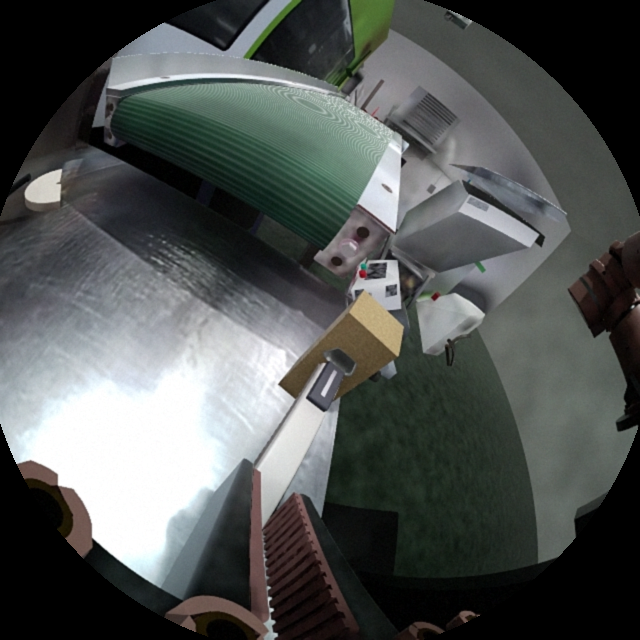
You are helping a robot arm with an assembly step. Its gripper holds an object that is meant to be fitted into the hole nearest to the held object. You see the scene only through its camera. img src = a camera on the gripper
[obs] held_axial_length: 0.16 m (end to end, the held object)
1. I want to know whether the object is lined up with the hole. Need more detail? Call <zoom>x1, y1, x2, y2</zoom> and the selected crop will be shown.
<zoom>250, 300, 410, 460</zoom>
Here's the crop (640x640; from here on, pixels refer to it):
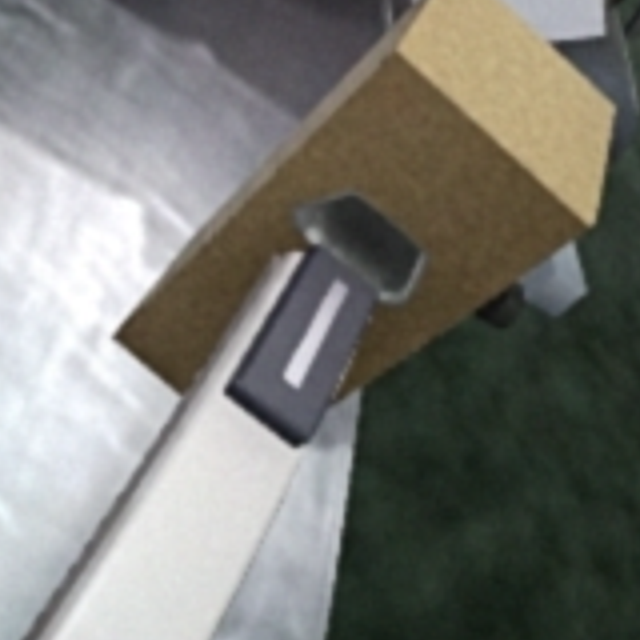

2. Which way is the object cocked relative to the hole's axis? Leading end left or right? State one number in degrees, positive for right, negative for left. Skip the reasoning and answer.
-1

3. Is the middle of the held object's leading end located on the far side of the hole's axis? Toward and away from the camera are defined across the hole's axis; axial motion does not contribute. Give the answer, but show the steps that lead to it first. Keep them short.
Leading end at (331, 279), hole at (364, 245)
Gap along the axis ≈ 4.0 mm
Pushed straight in, it lands at (340, 263)
Its miss has a component of 26.7 px to the far side
Scale that way ≈ 5.28 px/mm
Offset = 26.7 / 5.28 = 5.1 mm
So: yes
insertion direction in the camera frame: [0.38, -0.44, 0.81]
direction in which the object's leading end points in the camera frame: [0.37, -0.46, 0.80]
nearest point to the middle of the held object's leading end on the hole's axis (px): (354, 262)
